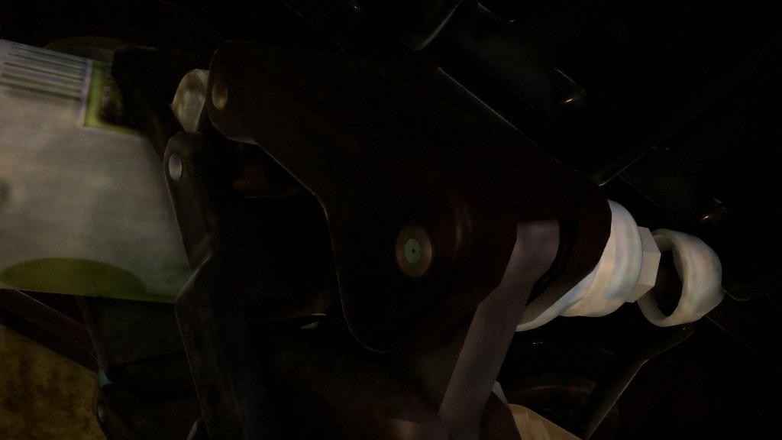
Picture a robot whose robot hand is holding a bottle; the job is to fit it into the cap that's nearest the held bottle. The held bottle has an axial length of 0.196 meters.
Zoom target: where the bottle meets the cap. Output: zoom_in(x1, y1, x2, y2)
zoom_in(550, 170, 750, 370)
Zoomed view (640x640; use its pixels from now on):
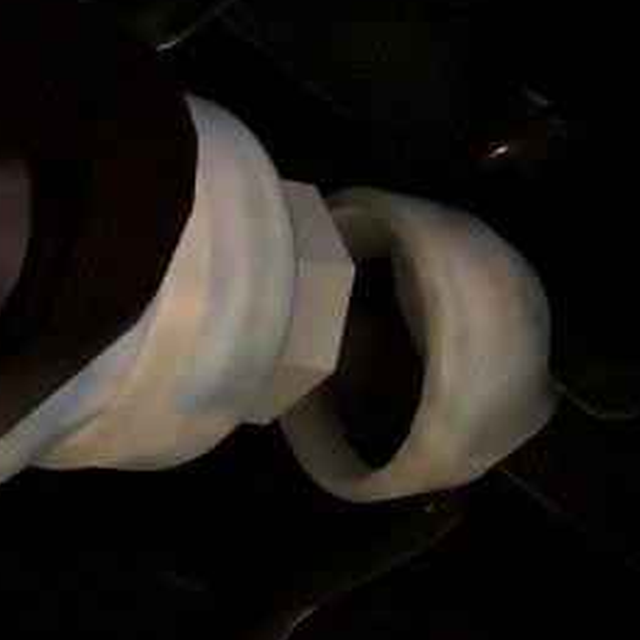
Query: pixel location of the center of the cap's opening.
(345,342)
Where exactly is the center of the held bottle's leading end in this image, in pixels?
(255,296)
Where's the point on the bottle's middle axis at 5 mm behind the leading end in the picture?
(218,290)
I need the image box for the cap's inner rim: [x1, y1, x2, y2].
[273, 206, 427, 479]
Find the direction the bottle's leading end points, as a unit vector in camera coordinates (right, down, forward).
[0.89, 0.14, 0.43]
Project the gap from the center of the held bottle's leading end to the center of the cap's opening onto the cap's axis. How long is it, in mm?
8.5 mm
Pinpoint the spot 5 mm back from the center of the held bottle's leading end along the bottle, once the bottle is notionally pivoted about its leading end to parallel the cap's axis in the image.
(210,295)
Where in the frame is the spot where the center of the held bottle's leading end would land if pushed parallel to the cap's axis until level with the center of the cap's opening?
(331,299)
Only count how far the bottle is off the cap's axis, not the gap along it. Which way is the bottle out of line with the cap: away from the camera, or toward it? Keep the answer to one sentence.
It is out of line away from the camera.
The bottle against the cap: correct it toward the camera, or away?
toward the camera
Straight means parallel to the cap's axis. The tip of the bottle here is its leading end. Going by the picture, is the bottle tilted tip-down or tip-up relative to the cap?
tip-down
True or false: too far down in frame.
False
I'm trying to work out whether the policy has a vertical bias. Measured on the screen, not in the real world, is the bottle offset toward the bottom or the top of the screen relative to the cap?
Top
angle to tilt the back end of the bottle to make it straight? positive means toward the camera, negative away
-15.1°
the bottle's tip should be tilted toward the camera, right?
yes
